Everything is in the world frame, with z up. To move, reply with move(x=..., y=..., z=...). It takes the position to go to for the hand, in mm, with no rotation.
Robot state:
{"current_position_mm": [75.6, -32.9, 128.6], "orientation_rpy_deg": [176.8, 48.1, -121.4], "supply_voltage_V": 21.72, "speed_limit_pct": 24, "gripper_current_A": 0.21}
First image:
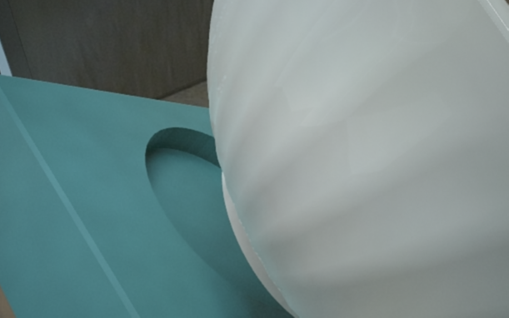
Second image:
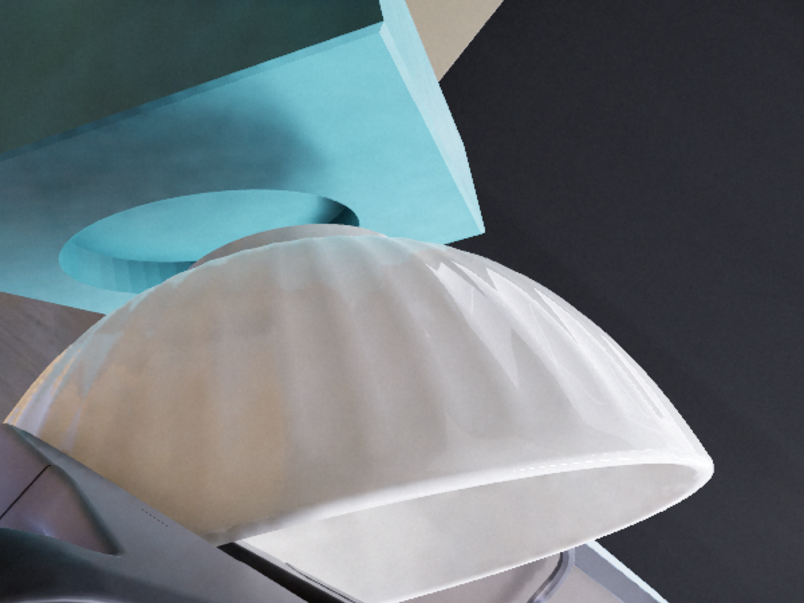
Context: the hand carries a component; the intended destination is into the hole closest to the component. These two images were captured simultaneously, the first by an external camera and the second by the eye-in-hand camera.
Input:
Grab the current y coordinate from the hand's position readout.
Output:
-32.9 mm
